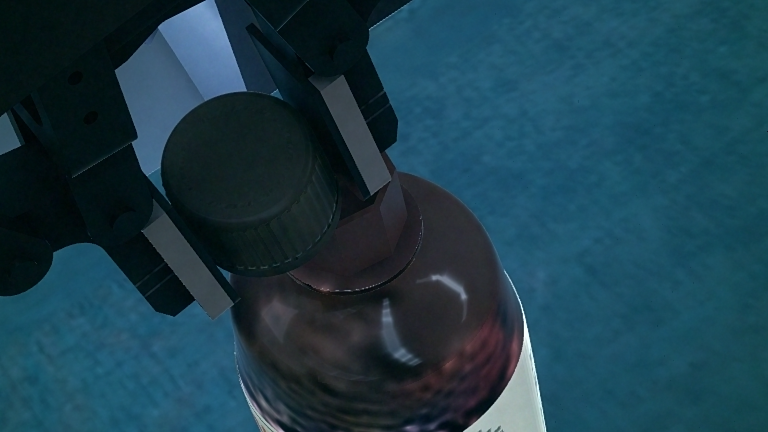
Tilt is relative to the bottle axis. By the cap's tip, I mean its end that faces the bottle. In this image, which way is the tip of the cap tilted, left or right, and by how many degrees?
Right, 5 degrees
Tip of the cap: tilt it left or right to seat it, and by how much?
Left by 5°
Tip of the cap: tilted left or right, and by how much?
Right by 5°
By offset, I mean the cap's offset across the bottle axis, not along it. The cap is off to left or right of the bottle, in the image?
Left
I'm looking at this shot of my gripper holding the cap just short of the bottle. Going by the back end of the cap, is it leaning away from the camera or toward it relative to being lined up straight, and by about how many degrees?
Toward the camera, 7°
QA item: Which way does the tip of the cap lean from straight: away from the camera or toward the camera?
The tip leans 7° away from the camera.
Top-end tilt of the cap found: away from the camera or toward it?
The top end is tilted 7° toward the camera.
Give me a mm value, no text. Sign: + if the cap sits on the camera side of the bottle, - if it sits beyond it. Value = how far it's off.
4.9
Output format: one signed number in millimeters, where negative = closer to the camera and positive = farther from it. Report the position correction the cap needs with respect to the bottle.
4.9
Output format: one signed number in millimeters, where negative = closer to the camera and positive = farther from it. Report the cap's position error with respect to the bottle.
-4.9
